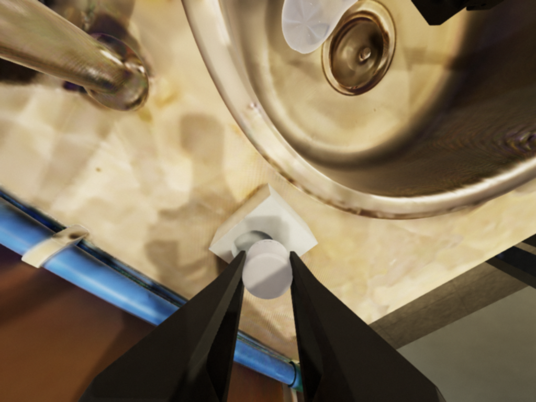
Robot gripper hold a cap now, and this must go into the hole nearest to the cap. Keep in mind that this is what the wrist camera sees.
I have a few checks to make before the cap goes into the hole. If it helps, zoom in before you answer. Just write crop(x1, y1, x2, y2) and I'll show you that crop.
crop(180, 180, 320, 320)
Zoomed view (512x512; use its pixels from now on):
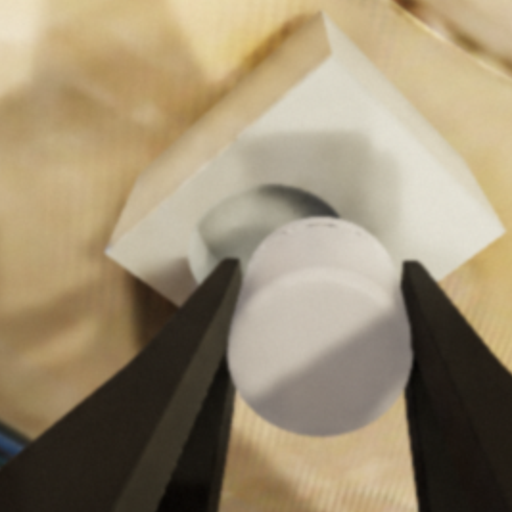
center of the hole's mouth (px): (270, 253)
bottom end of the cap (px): (320, 288)
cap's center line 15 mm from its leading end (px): (320, 334)
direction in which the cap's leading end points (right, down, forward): [0.01, -0.17, 0.99]
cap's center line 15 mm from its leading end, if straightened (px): (326, 349)
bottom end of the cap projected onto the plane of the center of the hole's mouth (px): (317, 249)

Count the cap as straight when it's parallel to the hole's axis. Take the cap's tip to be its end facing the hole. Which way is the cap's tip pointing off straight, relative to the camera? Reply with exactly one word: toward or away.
away

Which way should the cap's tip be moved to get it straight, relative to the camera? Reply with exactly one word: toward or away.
toward

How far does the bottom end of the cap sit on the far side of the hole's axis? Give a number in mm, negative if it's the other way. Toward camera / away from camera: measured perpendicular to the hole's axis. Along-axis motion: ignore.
-0.4

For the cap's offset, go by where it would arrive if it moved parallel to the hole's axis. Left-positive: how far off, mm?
-10.4 mm

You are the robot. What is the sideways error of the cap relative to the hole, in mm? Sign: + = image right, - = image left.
+10.4 mm

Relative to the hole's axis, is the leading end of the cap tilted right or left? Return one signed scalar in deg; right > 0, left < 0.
+3.9

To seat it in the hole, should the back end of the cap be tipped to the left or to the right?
right
